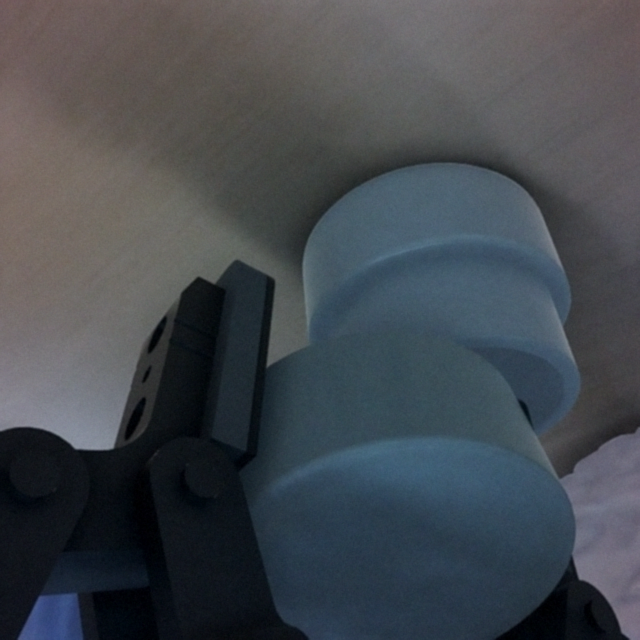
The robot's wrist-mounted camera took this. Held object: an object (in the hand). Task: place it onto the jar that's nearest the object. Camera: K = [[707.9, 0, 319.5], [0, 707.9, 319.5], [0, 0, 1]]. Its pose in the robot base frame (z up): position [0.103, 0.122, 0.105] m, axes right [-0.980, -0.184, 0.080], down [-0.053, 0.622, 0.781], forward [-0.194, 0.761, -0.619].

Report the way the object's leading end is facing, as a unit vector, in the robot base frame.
[-0.01, 0.29, -0.96]
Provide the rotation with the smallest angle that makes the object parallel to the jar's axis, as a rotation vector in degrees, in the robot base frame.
[-17, 0, 0]
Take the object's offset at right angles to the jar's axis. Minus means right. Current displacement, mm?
17.2 mm
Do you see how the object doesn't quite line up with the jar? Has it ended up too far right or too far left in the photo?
It's ended up too far left.
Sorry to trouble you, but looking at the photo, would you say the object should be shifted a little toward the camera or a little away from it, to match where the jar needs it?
away
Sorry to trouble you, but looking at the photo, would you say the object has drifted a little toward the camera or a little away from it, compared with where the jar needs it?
toward
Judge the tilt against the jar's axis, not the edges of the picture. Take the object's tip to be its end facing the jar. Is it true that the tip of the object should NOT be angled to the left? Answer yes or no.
yes
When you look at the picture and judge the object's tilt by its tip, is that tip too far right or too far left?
The tip is too far left.
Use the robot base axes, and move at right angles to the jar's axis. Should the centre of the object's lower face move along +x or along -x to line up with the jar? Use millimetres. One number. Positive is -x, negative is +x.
18.3
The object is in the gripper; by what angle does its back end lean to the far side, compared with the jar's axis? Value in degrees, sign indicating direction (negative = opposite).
-15.8
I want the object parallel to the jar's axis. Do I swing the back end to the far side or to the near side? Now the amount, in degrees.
far side, 15.8°
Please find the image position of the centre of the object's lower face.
[365, 459]
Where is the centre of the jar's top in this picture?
[457, 410]
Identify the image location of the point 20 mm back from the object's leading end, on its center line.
[390, 559]
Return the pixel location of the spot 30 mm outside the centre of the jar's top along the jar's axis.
[496, 576]
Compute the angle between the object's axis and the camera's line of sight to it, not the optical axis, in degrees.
47.2°
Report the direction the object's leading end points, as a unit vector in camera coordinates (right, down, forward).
[-0.12, -0.57, 0.81]
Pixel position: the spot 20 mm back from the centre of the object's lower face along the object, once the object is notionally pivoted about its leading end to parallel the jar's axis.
[381, 578]
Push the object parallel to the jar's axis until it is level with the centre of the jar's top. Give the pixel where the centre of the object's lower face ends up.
[359, 409]
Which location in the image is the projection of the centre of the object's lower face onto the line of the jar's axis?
[469, 459]
